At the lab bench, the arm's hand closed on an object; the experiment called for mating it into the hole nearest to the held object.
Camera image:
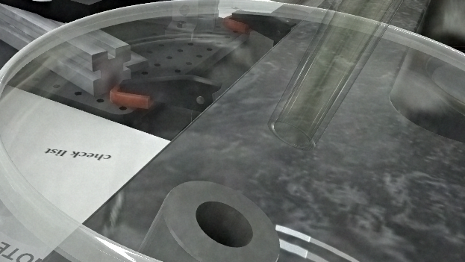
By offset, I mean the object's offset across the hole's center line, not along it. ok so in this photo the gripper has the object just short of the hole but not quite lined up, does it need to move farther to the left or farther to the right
farther to the left
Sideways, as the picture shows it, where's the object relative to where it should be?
Too far right
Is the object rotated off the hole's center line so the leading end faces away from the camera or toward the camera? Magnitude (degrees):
2° toward
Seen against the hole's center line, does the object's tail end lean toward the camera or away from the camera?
away
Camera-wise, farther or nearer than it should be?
Farther
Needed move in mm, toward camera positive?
9.3 mm
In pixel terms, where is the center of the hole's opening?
(224, 223)
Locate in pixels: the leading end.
(291, 134)
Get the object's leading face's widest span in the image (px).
54
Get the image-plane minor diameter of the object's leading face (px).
21
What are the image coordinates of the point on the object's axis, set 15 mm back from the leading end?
(329, 66)
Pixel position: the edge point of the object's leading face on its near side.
(285, 144)
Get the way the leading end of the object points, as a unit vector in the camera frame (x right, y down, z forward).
[-0.43, 0.78, 0.46]
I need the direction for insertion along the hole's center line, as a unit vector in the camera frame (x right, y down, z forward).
[-0.45, 0.75, 0.48]
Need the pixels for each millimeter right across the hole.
5.2
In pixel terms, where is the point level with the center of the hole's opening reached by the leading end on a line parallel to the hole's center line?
(246, 205)
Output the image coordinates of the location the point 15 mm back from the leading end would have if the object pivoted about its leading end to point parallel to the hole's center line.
(332, 69)
